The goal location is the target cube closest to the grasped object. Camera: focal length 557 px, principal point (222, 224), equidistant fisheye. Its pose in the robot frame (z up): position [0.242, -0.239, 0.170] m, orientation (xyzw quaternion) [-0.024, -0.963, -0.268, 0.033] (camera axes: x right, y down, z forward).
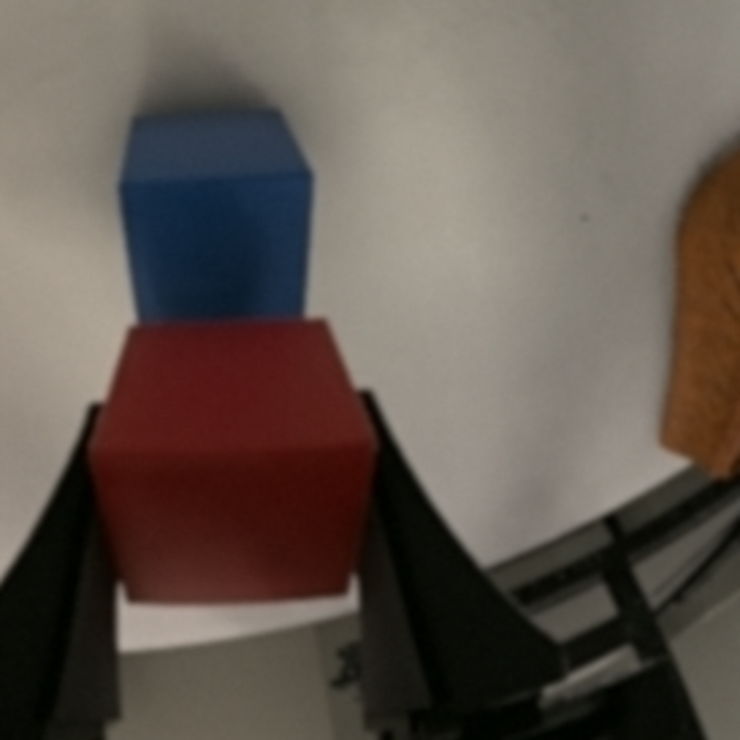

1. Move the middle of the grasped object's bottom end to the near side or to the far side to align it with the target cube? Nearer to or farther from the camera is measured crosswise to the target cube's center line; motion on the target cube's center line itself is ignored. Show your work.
Leading end at (230, 399), target cube at (219, 261)
Gap along the axis ≈ 24.9 mm
Pushed straight on, it lands at (222, 334)
Its miss has a component of 72.3 px to the far side
Scale that way ≈ 2.82 px/mm
Offset = 72.3 / 2.82 = 25.6 mm
Answer: Near side
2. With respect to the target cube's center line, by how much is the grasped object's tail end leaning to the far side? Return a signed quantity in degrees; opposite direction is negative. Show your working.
Leading end at (230, 399)
30 mm back along its center line: (233, 477)
If it were straight, that would be at (242, 498)
The difference has a component of 17.8 px to the near side
At about 2.36 px/mm, that's 17.8 / 2.36 = 7.5 mm
Its tail end leans asin(7.5 / 30) = 14° that way, so its leading end points to the far side
Answer: -14
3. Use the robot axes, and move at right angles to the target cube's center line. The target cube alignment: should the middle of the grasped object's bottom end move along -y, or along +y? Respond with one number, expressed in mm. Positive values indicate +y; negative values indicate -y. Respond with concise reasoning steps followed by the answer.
Move right ≈ 1.6 mm, along [-1.00, -0.07, 0.00]
Move to the far side ≈ -25.6 mm, along [-0.07, 1.00, 0.00]
y: 1.6 × -0.07 + -25.6 × 1.0 = -25.7 mm
Answer: -25.7
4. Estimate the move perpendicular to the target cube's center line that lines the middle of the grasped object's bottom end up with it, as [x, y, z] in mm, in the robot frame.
[0.1, -25.7, 0.0]
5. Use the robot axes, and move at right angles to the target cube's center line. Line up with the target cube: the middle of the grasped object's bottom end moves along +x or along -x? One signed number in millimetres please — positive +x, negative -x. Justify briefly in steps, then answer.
Move right ≈ 1.6 mm, along [-1.00, -0.07, 0.00]
Move to the far side ≈ -25.6 mm, along [-0.07, 1.00, 0.00]
x: 1.6 × -1.0 + -25.6 × -0.07 = 0.2 mm
Answer: 0.2
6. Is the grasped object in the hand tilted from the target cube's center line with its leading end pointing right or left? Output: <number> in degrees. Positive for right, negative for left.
2
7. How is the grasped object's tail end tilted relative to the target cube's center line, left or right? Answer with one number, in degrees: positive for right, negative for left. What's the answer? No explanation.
-2
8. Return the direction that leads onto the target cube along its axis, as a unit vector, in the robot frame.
[0.00, 0.00, -1.00]
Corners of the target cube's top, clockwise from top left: (115, 184), (317, 172), (306, 324), (137, 336)
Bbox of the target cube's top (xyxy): [115, 172, 317, 336]
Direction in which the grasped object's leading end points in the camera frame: [-0.01, -0.29, 0.96]
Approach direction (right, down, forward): [-0.08, -0.51, 0.85]
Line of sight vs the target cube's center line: 35 degrees
